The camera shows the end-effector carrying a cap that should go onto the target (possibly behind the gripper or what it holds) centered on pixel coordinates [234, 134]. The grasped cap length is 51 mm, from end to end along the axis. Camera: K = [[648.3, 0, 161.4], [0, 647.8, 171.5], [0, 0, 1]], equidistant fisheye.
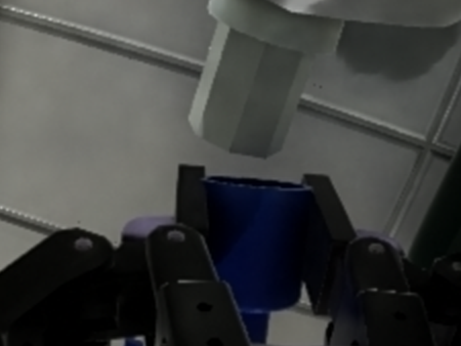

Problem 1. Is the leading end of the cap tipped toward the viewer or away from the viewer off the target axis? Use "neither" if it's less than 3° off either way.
away

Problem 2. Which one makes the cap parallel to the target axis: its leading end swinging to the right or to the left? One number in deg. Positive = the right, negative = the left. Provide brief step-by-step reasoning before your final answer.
Leading end at x=256, y=182
30 mm back along its center line: x=245, y=294
If it were straight, that would be at x=221, y=273
The difference has a component of 28.7 px to the right
At about 3.64 px/mm, that's 28.7 / 3.64 = 7.9 mm
Its rear end leans asin(7.9 / 30) = 15° that way, so its leading end points to the left
Answer: 15
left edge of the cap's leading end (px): x=197, y=177
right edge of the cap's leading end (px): x=314, y=187
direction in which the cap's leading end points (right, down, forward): [0.07, -0.99, -0.07]
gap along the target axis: 9.8 mm
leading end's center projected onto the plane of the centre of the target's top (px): x=268, y=149
